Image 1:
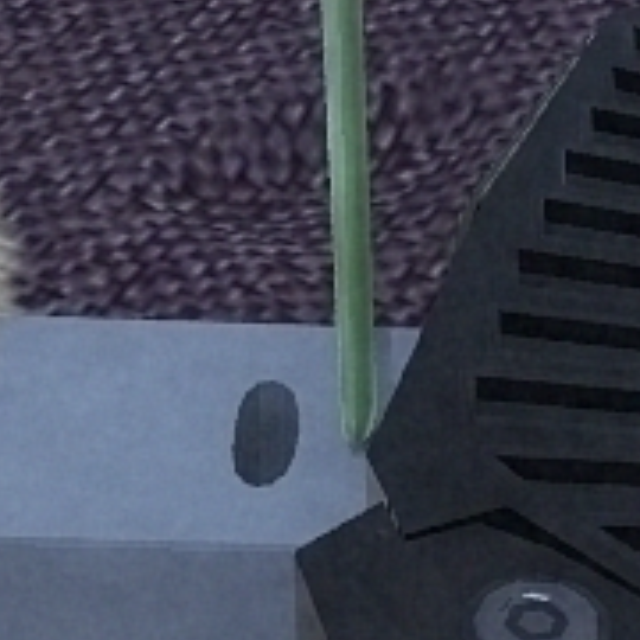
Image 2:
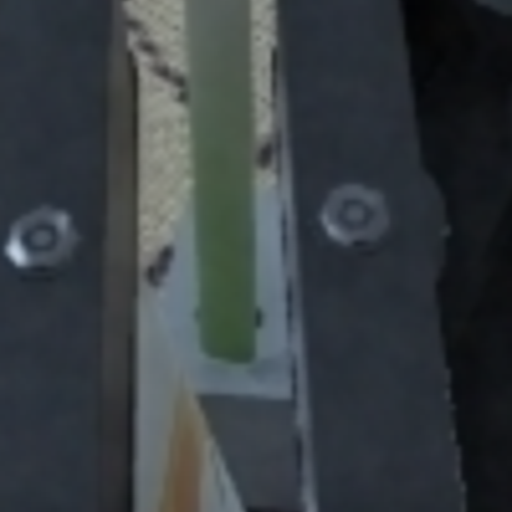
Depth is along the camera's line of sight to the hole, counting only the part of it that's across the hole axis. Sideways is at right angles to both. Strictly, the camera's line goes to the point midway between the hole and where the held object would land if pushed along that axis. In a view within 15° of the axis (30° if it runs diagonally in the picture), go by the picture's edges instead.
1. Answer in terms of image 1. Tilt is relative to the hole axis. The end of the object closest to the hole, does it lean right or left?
It leans right.
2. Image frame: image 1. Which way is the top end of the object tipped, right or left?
It's tipped left.
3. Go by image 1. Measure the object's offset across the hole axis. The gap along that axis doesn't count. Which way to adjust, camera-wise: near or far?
Near.
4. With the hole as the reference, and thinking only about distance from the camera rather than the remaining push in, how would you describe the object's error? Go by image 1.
Further from the camera than the target
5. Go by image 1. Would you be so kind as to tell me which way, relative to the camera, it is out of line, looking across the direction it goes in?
Away from the camera
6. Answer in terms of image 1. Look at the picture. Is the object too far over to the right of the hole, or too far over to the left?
right
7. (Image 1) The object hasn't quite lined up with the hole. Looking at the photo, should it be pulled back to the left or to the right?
It should be pulled back to the left.
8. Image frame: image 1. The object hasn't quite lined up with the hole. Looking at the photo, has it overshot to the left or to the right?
It has overshot to the right.
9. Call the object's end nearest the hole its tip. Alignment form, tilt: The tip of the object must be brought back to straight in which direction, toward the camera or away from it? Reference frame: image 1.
The tip must be brought back 11.0° away from the camera.
